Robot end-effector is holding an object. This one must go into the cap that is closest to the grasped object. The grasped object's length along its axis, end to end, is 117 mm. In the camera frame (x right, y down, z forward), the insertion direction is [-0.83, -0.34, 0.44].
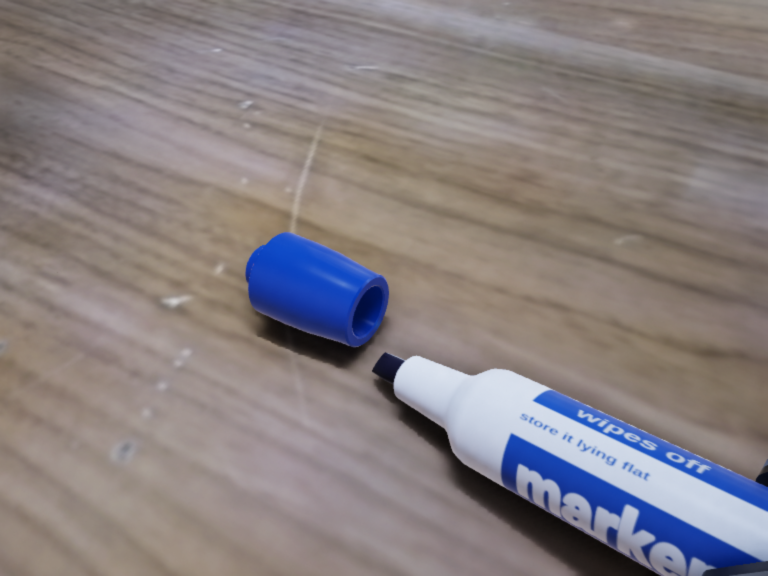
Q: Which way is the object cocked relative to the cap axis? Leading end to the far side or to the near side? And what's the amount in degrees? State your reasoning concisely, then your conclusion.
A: If it were straight, the object would be seen about 65° from end-on
It's seen about 55° from end-on
Its tail end leans 65 - 55 = 10° to the near side, so its leading end points to the far side
Final answer: far side, 10°
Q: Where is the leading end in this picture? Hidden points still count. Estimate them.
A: (373, 364)
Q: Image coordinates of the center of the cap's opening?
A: (368, 311)
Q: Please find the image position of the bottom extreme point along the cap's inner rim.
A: (357, 336)
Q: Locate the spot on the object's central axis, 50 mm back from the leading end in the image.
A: (605, 483)
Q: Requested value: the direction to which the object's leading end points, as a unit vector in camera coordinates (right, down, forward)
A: [-0.74, -0.32, 0.60]
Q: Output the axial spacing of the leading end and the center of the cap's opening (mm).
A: 5.3 mm
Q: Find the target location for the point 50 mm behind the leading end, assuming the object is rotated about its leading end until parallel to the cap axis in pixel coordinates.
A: (621, 477)
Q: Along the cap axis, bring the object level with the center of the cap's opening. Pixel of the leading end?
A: (351, 354)
